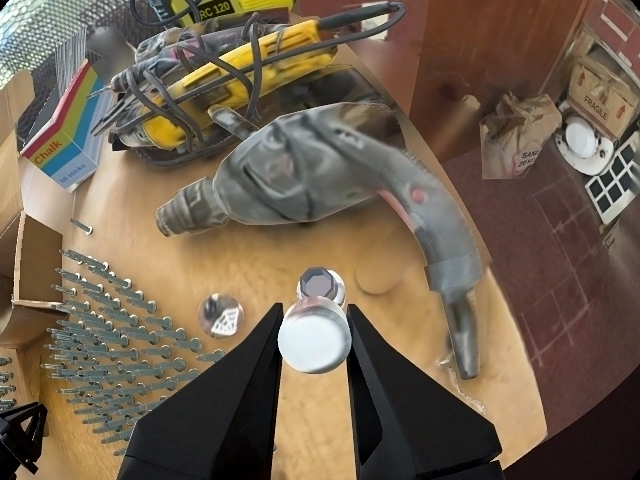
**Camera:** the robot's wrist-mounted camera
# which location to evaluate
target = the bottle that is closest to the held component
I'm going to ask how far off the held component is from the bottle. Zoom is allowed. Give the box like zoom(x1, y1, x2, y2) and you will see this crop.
zoom(230, 210, 430, 410)
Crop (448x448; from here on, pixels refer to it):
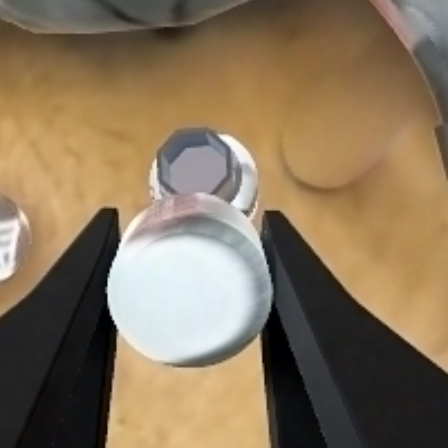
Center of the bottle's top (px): [193, 163]
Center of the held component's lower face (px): [191, 262]
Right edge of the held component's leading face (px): [263, 259]
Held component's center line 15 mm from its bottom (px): [189, 288]

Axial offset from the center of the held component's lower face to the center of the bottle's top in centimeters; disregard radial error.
Hard to tell when looking along the axis: roughly 4.4 to 6.2 cm. A side view would settle it.
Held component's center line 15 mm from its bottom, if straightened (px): [180, 257]
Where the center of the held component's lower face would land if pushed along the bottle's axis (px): [211, 271]
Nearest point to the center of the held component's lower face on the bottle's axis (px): [168, 114]

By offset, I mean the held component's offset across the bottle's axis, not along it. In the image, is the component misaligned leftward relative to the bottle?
No

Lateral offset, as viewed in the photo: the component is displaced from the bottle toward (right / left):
Right

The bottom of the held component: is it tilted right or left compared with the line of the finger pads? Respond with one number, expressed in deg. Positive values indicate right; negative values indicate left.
1

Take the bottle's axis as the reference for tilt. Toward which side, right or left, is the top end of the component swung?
right

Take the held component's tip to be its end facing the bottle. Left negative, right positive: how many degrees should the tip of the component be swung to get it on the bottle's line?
6°

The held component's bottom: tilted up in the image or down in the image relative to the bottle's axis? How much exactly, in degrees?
20 deg up

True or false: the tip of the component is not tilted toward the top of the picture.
False

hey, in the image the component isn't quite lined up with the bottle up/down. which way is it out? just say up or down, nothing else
down

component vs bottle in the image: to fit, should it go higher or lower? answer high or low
high
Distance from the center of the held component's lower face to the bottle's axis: 3.0 cm
